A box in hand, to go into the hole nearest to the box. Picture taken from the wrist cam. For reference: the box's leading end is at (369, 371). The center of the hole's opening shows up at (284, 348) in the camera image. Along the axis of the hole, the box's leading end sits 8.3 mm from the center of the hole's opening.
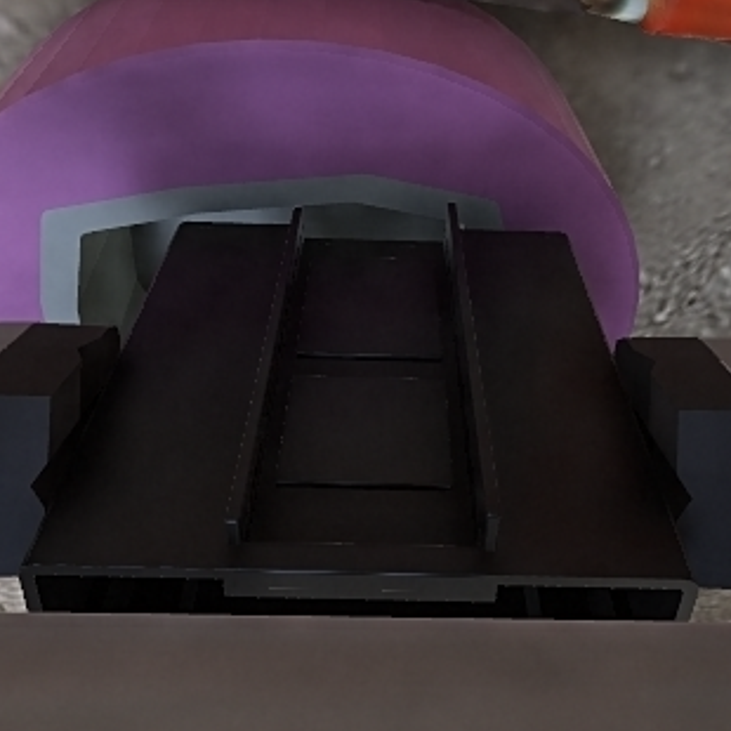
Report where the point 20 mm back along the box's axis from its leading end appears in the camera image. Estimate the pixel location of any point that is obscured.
(365, 495)
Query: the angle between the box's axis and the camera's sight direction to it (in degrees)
52
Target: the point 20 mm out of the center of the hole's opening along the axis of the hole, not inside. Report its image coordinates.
(274, 467)
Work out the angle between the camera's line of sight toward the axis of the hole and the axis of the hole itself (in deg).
57
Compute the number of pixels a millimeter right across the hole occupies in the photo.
5.2
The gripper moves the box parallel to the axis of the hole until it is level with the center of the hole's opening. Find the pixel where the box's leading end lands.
(368, 327)
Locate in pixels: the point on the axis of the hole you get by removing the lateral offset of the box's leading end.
(280, 393)
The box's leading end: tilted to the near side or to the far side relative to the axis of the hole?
far side
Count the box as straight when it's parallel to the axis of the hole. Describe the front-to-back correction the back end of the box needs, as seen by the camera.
Leaning away from the camera
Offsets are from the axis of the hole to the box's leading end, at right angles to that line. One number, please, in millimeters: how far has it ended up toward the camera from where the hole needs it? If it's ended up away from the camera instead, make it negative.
+5.7 mm
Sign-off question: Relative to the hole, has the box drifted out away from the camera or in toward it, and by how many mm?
In toward the camera, 5.7 mm
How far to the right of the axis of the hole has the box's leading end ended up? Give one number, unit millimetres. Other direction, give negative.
15.9
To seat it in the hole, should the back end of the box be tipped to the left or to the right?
right
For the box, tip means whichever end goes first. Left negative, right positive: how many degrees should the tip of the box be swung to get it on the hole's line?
-4°
